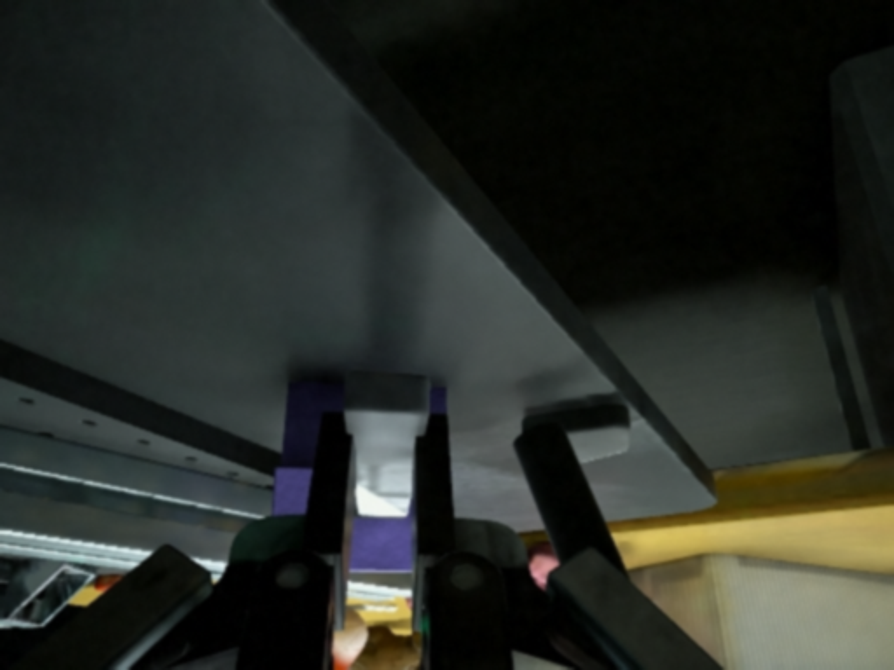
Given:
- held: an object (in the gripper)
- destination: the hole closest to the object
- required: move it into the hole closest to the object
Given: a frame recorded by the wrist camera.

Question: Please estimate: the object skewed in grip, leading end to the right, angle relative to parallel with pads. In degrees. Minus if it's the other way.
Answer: -1
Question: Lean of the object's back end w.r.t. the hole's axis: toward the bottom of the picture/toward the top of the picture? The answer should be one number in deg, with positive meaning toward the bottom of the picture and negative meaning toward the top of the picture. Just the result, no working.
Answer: -8
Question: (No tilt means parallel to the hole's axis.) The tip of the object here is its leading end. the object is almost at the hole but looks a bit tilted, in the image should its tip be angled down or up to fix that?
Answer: its tip should be angled up.
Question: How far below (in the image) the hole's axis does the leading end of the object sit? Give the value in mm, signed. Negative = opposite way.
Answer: 0.6
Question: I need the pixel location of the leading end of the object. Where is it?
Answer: (383,504)
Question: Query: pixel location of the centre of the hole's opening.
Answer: (376,502)
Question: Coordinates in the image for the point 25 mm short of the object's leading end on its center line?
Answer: (384,491)
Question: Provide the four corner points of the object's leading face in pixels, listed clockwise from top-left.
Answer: (360,492), (407,493), (406,517), (359,516)
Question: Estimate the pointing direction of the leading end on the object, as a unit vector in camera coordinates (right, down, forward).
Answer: [-0.09, 0.37, 0.92]
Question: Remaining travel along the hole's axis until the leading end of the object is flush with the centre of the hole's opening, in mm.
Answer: Unclear from nearly end-on: about 0 to 20 mm. A look from the side would settle it.
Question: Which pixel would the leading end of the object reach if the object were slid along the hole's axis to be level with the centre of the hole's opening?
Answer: (383,504)
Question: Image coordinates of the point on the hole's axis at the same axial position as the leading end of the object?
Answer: (376,502)
